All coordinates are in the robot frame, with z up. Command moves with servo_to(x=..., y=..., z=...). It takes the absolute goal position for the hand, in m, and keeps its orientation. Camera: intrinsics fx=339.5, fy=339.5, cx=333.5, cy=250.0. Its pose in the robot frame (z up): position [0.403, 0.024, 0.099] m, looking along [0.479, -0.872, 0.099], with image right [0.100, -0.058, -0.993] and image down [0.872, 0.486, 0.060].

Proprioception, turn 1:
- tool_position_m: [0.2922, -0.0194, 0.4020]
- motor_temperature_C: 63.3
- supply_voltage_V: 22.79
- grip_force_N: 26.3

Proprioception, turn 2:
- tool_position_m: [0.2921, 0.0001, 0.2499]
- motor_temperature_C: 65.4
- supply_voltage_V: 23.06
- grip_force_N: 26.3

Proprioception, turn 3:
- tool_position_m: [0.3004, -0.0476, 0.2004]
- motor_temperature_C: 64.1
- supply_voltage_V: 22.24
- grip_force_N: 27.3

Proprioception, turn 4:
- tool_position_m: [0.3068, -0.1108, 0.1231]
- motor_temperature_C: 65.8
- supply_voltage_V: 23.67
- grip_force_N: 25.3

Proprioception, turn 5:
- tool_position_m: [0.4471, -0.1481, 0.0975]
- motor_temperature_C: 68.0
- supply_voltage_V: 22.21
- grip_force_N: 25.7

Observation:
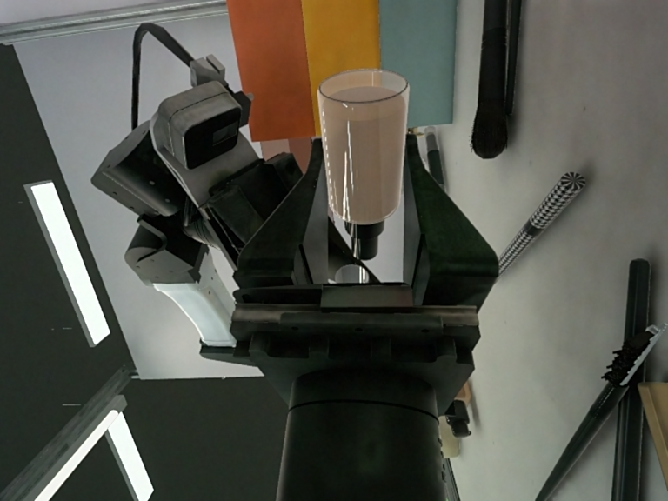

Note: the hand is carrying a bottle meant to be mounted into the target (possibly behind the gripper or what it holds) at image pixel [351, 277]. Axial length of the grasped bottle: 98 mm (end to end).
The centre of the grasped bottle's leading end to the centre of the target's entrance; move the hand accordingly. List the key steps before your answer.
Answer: Now at [0.4471, -0.1481, 0.0975]
Move by [0.0236, -0.0084, 0.0099]
x: 0.4471 + 0.0236 = 0.4707
y: -0.1481 - 0.0084 = -0.1565
z: 0.0975 + 0.0099 = 0.1074
Final answer: servo_to(x=0.4707, y=-0.1565, z=0.1074)
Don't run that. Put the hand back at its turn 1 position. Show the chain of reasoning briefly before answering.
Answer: Now at [0.4471, -0.1481, 0.0975]
Move by [-0.1549, 0.1287, 0.3045]
x: 0.4471 - 0.1549 = 0.2922
y: -0.1481 + 0.1287 = -0.0194
z: 0.0975 + 0.3045 = 0.4020
Final answer: servo_to(x=0.2922, y=-0.0194, z=0.4020)
